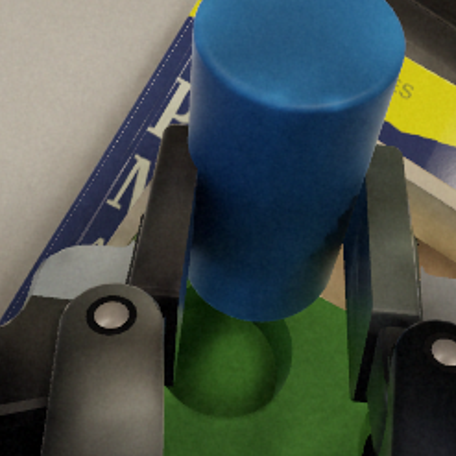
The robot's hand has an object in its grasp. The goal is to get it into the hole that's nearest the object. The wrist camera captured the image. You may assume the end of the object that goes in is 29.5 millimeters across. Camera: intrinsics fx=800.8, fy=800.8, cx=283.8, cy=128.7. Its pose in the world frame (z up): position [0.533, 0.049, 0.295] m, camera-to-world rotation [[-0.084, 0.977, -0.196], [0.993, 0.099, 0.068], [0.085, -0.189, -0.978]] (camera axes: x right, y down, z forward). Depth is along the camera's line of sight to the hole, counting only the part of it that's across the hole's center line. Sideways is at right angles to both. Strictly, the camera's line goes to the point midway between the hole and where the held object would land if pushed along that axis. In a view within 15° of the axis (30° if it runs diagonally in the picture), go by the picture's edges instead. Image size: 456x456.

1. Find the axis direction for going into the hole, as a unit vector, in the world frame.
[0.46, -0.15, -0.88]

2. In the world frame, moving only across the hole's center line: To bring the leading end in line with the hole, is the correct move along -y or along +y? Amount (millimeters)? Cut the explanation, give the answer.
-y, 1 mm

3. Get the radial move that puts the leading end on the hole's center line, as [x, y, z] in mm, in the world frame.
[7.0, -0.7, 3.8]

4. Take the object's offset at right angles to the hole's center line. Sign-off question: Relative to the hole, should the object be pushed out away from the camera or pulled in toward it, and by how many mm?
In toward the camera, 8 mm

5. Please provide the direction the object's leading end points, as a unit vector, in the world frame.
[0.49, 0.00, -0.87]

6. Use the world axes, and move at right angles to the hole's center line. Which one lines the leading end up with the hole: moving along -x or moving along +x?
+x

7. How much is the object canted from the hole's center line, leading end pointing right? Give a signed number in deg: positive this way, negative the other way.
8
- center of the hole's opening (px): [224, 345]
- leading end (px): [258, 253]
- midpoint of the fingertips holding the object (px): [276, 180]
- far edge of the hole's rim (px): [252, 288]
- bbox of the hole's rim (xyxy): [153, 280, 292, 417]
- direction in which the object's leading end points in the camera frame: [-0.12, 0.64, 0.76]
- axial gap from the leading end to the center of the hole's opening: 26 mm
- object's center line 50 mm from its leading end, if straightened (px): [339, 87]
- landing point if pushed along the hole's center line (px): [230, 311]
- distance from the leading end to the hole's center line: 8 mm
